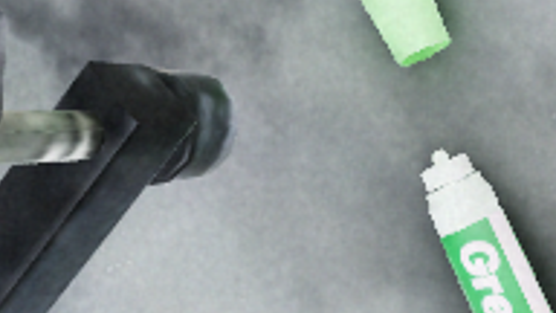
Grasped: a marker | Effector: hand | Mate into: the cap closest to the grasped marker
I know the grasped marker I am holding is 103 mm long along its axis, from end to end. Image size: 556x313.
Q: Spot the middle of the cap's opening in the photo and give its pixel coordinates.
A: (424, 53)
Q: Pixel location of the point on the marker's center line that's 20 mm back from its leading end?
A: (470, 222)
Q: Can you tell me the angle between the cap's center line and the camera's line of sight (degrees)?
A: 80
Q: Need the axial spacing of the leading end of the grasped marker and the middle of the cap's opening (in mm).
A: 24.4
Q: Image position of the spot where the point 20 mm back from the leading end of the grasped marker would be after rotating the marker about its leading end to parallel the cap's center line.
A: (471, 222)
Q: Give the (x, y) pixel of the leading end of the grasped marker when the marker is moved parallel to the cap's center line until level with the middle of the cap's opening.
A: (397, 68)
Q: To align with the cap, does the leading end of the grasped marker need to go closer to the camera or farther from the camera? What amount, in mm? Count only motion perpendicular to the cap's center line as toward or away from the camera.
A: Unclear from this view: probably between 8.0 mm closer and 10.0 mm farther. A closer look or another angle would help.
